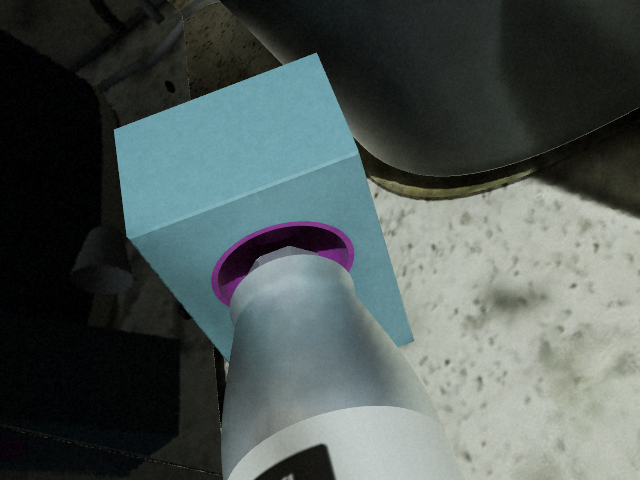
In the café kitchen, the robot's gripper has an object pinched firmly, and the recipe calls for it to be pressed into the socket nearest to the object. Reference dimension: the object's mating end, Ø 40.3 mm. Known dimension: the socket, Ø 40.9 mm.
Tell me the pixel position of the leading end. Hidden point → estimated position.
[285, 277]
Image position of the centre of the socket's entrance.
[284, 270]
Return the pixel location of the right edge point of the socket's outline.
[348, 252]
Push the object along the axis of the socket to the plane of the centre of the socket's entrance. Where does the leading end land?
[281, 263]
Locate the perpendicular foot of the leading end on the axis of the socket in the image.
[288, 285]
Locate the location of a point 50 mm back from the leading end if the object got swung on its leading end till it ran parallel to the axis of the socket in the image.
[330, 433]
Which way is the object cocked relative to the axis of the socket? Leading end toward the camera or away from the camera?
Away
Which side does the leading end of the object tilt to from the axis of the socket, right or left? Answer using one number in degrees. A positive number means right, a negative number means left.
0.8
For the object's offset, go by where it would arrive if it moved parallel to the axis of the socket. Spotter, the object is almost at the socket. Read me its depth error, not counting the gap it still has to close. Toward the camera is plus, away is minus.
+4 mm
